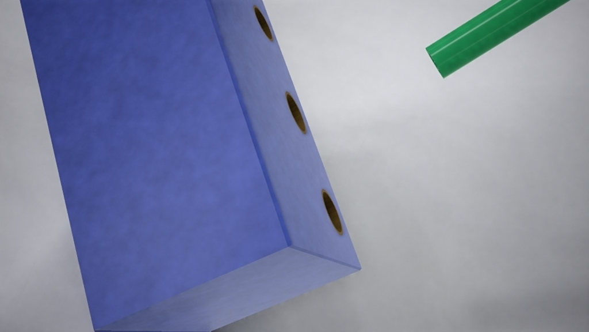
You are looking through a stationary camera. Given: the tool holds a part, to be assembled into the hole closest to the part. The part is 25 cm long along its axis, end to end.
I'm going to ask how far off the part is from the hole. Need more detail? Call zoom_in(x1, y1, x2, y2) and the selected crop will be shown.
zoom_in(230, 0, 560, 330)
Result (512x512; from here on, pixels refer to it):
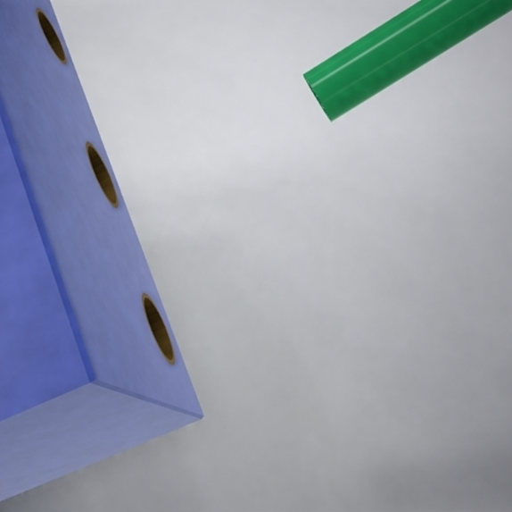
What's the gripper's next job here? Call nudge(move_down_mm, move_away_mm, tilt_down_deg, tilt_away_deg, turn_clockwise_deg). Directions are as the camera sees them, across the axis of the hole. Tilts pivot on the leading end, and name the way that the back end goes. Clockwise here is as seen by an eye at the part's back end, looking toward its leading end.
nudge(-3.7, -1.3, 6, -2, 0)
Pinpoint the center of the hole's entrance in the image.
[102, 174]
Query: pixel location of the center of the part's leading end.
[317, 98]
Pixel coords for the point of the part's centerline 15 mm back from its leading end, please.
[404, 45]
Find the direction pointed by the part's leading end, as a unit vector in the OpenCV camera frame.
[-0.84, 0.50, 0.21]
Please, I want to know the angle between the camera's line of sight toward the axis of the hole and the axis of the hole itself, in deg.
78
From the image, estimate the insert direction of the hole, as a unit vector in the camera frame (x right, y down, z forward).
[-0.88, 0.40, 0.24]
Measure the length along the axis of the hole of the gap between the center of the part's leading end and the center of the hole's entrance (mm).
35.2
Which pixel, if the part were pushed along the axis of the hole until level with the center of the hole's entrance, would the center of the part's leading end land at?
[113, 194]
